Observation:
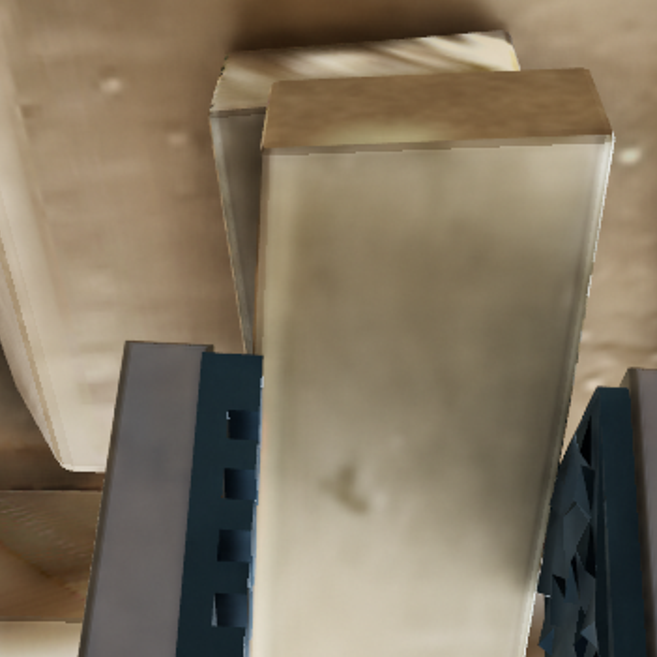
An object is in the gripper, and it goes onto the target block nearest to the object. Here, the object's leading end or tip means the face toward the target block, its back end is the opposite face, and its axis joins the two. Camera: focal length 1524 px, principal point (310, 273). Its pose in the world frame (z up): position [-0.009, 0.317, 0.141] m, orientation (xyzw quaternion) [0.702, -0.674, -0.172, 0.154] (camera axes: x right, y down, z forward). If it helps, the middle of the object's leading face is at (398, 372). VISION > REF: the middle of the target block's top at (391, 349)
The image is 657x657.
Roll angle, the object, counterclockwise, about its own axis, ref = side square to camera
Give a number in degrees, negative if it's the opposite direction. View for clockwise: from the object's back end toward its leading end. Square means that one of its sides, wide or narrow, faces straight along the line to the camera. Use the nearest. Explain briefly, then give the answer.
Across its leading end, its midline runs from (256, 363) to (541, 381)
Square to the camera, that would run from (256, 378) to (542, 366)
So it's rolled about 7° clockwise
=> -7

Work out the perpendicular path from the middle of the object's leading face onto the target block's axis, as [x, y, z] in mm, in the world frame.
[0.1, 0.5, 0.0]

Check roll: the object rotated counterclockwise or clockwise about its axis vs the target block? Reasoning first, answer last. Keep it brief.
Across its leading end, its midline runs from (256, 363) to (541, 381)
Matched to the target block, that would run from (257, 384) to (542, 360)
So it's rolled about 10° clockwise
=> clockwise

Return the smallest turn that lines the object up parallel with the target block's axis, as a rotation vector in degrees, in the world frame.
[-1, 2, 0]

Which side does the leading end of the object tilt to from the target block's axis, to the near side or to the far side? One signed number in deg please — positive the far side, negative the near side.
-2

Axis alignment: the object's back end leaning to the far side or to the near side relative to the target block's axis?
far side

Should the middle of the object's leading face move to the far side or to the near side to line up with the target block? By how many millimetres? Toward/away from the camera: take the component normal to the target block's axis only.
near side, 0.1 mm

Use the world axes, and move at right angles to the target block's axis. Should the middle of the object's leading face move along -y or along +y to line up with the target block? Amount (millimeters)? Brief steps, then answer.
Move right ≈ -0.5 mm, along [0.08, -1.00, 0.00]
Move to the far side ≈ -0.1 mm, along [-1.00, -0.08, 0.00]
y: -0.5 × -1.0 + -0.1 × -0.08 = 0.5 mm
=> +y, 0.5 mm

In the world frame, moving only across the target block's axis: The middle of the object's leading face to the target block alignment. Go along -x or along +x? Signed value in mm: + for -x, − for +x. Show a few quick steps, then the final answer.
Move right ≈ -0.5 mm, along [0.08, -1.00, 0.00]
Move to the far side ≈ -0.1 mm, along [-1.00, -0.08, 0.00]
x: -0.5 × 0.08 + -0.1 × -1.0 = 0.1 mm
=> -0.1

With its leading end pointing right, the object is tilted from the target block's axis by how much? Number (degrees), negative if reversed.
0
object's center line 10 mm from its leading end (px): (402, 444)
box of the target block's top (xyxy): [202, 77, 555, 578]
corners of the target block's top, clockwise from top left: (202, 108), (531, 77), (555, 559), (273, 578)
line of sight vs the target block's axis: 29 degrees
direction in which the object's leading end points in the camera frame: [0.03, -0.47, 0.88]
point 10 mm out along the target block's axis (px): (393, 414)

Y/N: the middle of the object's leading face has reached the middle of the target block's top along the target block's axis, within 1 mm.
no
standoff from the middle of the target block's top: 3.5 mm
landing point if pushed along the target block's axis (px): (398, 350)
